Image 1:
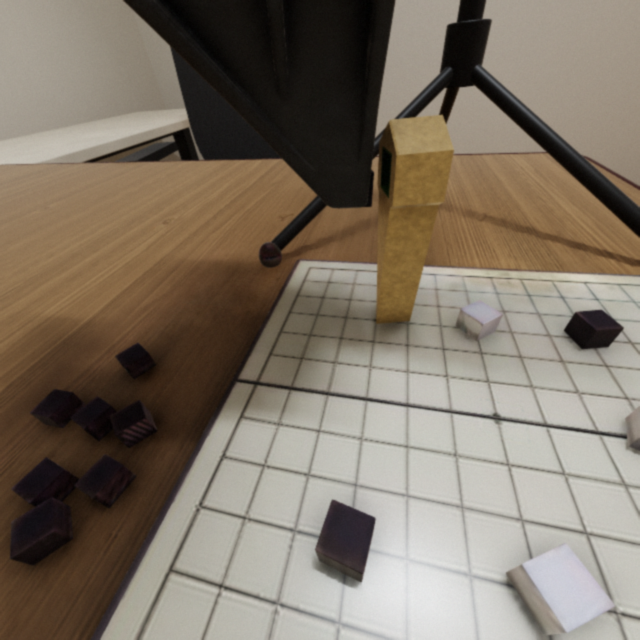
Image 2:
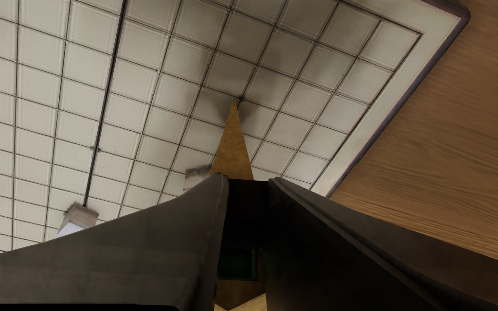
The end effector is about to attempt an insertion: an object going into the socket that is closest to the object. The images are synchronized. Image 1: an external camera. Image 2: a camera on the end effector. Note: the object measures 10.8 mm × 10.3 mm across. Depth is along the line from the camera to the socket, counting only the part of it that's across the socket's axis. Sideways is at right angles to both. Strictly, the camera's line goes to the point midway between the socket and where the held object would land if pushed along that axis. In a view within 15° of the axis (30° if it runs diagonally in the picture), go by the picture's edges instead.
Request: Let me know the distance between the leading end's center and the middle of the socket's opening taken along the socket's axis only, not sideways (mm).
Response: 4 mm

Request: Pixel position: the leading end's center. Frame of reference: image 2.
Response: (241, 229)

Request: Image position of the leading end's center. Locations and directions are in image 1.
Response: (370, 185)

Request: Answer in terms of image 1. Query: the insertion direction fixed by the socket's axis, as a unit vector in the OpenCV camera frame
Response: [1.00, -0.09, -0.01]

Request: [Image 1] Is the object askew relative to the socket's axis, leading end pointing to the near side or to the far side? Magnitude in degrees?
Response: 0 degrees

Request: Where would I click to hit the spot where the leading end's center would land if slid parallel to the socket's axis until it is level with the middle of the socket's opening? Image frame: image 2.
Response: (239, 240)

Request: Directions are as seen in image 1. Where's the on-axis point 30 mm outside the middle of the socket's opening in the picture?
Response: (290, 180)

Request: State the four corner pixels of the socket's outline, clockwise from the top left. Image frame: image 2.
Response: (205, 234), (254, 237), (255, 278), (202, 275)

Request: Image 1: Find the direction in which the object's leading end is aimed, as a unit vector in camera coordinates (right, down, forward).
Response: [1.00, -0.06, 0.01]

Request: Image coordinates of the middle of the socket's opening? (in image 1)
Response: (385, 171)

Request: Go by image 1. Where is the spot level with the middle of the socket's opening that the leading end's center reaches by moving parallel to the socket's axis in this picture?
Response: (383, 184)

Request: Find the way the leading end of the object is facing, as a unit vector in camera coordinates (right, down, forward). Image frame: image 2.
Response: [-0.11, 0.71, 0.69]

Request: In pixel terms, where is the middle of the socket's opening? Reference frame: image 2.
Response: (229, 255)

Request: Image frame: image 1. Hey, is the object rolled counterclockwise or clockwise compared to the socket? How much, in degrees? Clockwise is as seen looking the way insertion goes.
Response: 0 degrees

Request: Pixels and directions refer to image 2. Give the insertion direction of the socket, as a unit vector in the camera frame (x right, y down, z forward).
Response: [-0.11, 0.74, 0.67]

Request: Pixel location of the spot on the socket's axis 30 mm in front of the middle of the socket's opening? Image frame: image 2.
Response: (242, 159)

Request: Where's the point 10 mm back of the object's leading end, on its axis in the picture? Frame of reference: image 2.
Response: (246, 201)

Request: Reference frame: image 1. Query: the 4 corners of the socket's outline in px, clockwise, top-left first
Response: (382, 148), (391, 156), (388, 195), (380, 185)

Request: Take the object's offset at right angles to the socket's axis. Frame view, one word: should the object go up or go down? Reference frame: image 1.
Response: up

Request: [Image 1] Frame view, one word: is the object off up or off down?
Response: down

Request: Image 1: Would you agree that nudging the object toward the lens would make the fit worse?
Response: No

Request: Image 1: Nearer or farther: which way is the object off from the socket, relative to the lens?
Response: Farther
